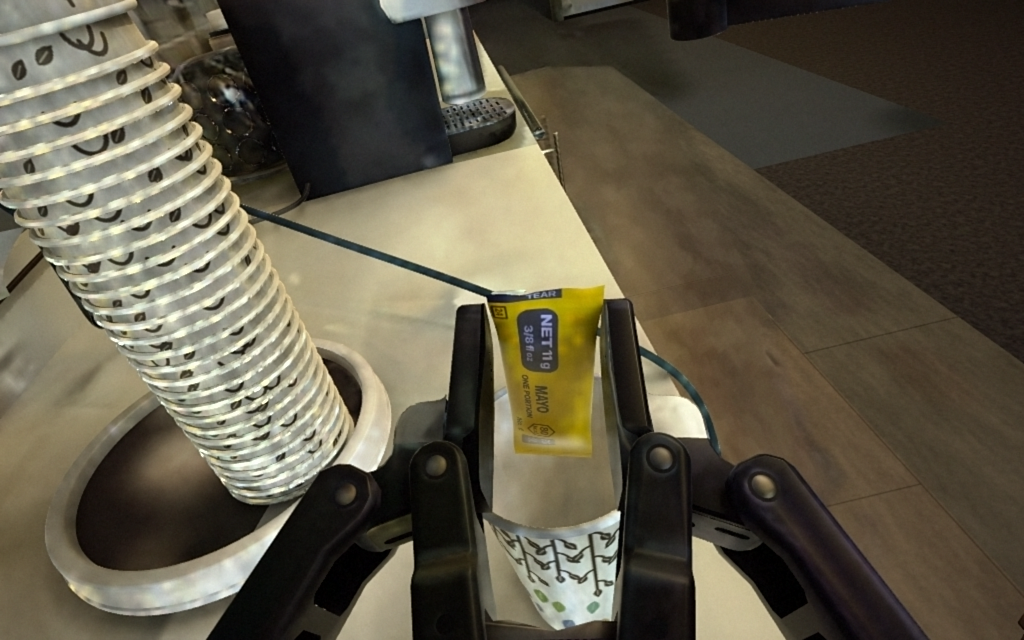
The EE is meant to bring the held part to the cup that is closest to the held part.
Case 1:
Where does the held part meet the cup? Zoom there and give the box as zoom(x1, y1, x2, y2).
zoom(320, 100, 860, 640)
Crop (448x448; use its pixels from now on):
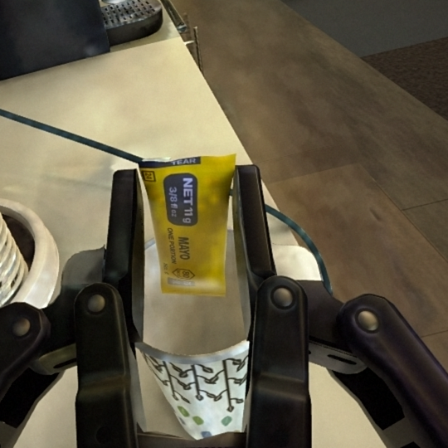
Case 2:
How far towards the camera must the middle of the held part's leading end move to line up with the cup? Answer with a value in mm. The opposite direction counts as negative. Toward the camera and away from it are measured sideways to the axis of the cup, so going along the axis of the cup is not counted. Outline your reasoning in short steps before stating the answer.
Leading end at x=193, y=294, cup at x=196, y=282
Gap along the axis ≈ 12.3 mm
Pushed straight in, it lands at x=196, y=311
Its miss has a component of 28.1 px nearer to the camera
Scale that way ≈ 1.6 px/mm
Offset = 28.1 / 1.6 = 17.6 mm
=> -17.6
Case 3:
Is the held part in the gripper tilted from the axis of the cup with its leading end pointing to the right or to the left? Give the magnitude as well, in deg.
Left, 4°
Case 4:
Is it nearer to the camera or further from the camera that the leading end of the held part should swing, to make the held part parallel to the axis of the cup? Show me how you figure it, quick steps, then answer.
If it were straight, the held part would be seen about 41° from end-on
It's seen about 24° from end-on
Its top leans 41 - 24 = 17° nearer to the camera, so its leading end points further from the camera
=> Nearer
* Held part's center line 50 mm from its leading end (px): x=190, y=240
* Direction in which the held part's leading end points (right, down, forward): [0.08, 0.60, 0.80]
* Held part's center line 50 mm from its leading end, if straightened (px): x=175, y=212
